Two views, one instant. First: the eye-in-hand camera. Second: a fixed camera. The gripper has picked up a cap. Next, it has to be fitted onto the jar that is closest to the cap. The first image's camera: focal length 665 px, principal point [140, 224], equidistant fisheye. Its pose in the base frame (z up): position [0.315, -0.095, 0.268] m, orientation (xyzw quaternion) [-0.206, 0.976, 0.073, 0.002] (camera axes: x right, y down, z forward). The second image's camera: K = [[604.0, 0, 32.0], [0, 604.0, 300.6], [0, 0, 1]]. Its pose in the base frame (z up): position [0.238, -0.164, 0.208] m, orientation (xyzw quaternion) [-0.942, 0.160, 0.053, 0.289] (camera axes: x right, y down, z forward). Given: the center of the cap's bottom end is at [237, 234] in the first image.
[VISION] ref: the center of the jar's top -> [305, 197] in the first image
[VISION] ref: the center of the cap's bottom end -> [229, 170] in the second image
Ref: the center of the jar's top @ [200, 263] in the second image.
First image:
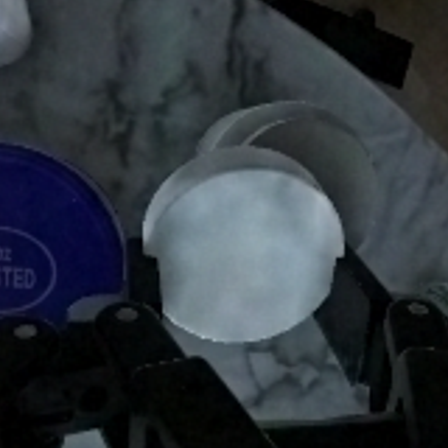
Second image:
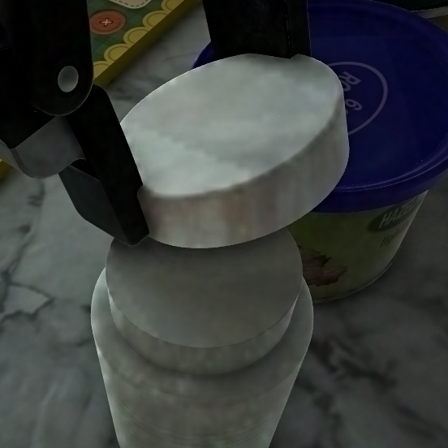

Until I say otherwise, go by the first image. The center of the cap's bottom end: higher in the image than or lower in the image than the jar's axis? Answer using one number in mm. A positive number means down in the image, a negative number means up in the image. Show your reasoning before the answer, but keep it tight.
Leading end at [237, 234], jar at [305, 197]
Gap along the axis ≈ 7.5 mm
Pushed straight on, it lands at [234, 230]
Its miss has a component of 33.8 px down in the image
Scale that way ≈ 3.83 px/mm
Offset = 33.8 / 3.83 = 8.8 mm
=> +8.8

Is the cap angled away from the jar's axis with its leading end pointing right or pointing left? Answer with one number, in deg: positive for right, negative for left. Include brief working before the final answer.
Leading end at [237, 234]
10 mm back along its center line: [244, 253]
If it were straight, that would be at [242, 241]
The difference has a component of 2.7 px right
At about 4.22 px/mm, that's 2.7 / 4.22 = 0.6 mm
Its tail end leans asin(0.6 / 10) = 3° that way, so its leading end points left
=> -3

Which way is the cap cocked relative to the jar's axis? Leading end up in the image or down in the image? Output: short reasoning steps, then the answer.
Leading end at [237, 234]
10 mm back along its center line: [244, 253]
If it were straight, that would be at [242, 241]
The difference has a component of 12.4 px down in the image
At about 4.21 px/mm, that's 12.4 / 4.21 = 2.9 mm
Its tail end leans asin(2.9 / 10) = 17° that way, so its leading end points up in the image
=> up

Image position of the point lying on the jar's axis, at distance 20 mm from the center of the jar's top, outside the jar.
[323, 205]

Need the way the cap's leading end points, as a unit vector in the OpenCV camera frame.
[-0.03, -0.43, 0.90]

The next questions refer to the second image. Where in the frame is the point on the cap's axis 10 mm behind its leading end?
[219, 133]

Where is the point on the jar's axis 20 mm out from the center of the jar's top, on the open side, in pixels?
[204, 201]

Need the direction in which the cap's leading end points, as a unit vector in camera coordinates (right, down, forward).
[0.42, 0.64, 0.65]

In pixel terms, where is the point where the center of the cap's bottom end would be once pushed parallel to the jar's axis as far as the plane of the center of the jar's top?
[226, 193]

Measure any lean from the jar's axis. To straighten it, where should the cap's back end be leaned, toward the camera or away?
It should be leaned toward the camera.

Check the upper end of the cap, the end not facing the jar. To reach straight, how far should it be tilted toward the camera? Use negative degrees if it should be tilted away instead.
8°

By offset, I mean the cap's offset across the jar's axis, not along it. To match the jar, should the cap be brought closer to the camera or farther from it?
Closer

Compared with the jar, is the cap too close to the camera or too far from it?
Too far
